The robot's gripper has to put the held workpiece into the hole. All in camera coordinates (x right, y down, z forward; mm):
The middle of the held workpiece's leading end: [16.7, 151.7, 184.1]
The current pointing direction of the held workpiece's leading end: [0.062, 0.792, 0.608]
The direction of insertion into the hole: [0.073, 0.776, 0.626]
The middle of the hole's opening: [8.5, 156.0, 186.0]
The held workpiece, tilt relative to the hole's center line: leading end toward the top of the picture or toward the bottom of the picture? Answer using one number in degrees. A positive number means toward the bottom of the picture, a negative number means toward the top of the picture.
1.4
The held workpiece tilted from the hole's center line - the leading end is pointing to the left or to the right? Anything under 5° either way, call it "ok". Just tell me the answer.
ok
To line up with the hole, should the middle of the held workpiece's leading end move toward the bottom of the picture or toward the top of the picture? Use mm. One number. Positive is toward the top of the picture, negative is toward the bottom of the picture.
-1
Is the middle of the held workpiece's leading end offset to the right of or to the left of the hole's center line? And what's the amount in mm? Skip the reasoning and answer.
right, 9 mm
